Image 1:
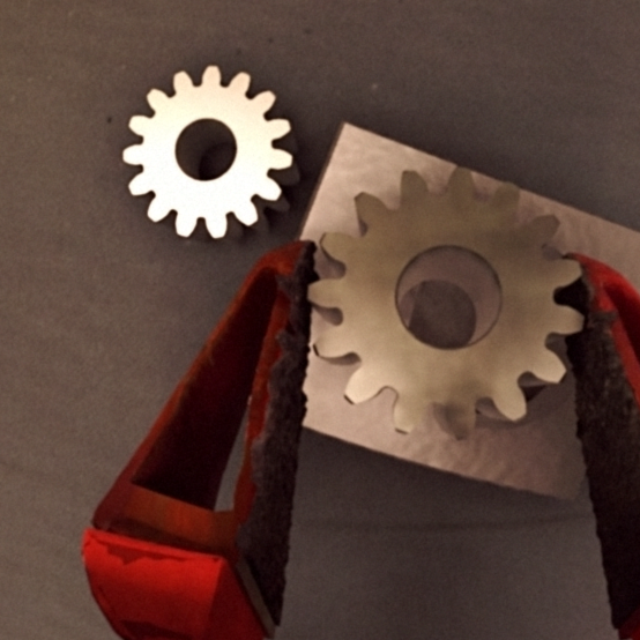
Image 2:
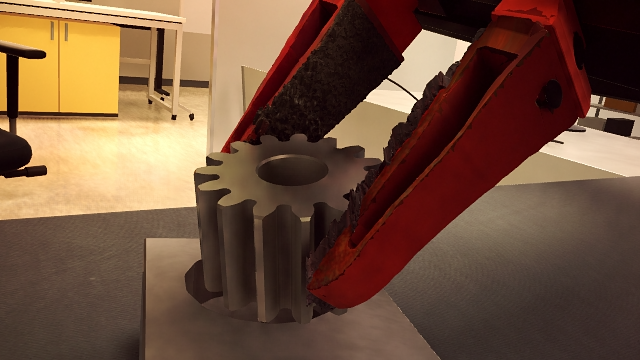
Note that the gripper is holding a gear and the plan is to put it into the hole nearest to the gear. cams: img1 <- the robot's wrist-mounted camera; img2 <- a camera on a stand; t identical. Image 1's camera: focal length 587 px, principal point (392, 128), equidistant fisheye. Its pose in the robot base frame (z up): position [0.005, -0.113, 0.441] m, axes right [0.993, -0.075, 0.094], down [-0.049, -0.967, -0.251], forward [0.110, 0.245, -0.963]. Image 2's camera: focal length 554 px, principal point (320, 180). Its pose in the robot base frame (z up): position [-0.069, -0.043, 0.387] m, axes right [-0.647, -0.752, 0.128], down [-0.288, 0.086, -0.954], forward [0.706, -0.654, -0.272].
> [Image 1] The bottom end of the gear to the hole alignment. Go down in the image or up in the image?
Down
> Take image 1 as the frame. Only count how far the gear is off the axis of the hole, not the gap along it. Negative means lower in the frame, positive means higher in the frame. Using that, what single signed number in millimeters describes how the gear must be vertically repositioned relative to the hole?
-4.7 mm
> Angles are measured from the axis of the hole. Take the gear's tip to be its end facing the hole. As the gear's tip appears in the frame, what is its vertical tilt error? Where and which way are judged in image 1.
Tip tilted down
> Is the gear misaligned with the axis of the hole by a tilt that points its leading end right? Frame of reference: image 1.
Yes
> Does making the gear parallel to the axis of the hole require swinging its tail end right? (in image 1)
Yes
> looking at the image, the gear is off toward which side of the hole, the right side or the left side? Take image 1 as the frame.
the left side
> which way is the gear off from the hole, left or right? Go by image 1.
left
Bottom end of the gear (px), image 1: (436, 319)
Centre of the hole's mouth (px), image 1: (507, 333)
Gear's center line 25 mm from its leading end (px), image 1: (449, 297)
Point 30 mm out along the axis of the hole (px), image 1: (557, 348)
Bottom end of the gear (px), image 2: (292, 265)
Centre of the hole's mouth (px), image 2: (265, 281)
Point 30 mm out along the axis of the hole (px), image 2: (276, 177)
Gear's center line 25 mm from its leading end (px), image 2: (292, 171)
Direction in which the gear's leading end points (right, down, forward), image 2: [-0.02, 0.89, 0.45]
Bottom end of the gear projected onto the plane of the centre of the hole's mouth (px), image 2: (286, 316)
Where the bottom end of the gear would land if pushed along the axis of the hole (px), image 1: (425, 314)
